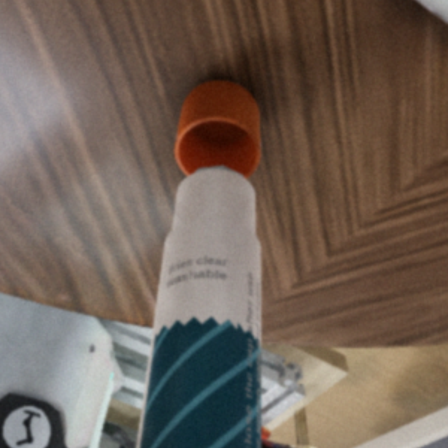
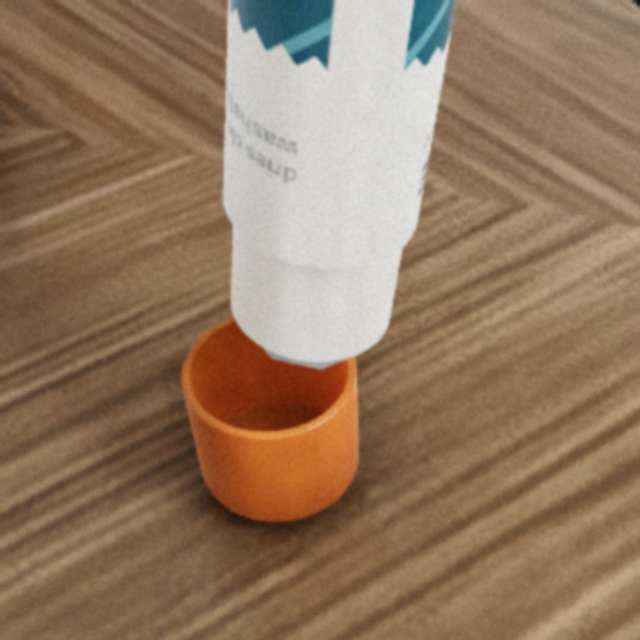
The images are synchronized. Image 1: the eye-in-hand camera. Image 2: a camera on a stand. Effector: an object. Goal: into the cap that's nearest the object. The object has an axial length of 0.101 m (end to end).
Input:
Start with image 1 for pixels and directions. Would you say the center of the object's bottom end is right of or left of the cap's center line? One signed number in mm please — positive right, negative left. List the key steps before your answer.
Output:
Leading end at (217, 187), cap at (217, 153)
Gap along the axis ≈ 7.7 mm
Pushed straight in, it lands at (218, 171)
Its miss has a component of 1.6 px right
Scale that way ≈ 3.26 px/mm
Offset = 1.6 / 3.26 = 0.5 mm
So: 0.5

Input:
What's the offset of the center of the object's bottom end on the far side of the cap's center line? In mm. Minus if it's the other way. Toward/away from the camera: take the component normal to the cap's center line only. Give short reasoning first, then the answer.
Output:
Image 1: leading end at (217, 187), cap at (217, 153)
Image 2: leading end at (310, 323), cap at (270, 370)
Let g be the gap along the axis, d the offset away from image 1's camera, and s the offset to the right in image 1
s ≈ 0.5 mm
In image 1 it looks 10.1 mm out along the axis: 0.58 g + 0.81 d = 10.1
In image 2 it looks 6.7 mm across the axis (right is positive): 0.98 d - 0.18 s = 6.7
Solving: g = 7.7 mm, d = 6.9 mm
So: 6.9

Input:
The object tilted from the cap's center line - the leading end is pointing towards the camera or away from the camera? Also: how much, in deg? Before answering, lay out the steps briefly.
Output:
If it were straight, the object would be seen about 39° from end-on
It's seen about 46° from end-on
Its tail end leans 46 - 39 = 7° away from the camera, so its leading end points towards the camera
So: 7° towards
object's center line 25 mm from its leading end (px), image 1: (212, 253)
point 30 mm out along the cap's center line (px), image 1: (213, 219)
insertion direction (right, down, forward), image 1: [-0.03, -0.62, 0.78]
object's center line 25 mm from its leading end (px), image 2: (323, 193)
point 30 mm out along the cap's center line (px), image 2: (251, 225)
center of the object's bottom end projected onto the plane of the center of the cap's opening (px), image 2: (312, 357)

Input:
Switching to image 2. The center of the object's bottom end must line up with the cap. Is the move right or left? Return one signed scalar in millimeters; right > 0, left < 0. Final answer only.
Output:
-6.7

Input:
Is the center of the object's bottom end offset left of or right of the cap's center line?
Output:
right
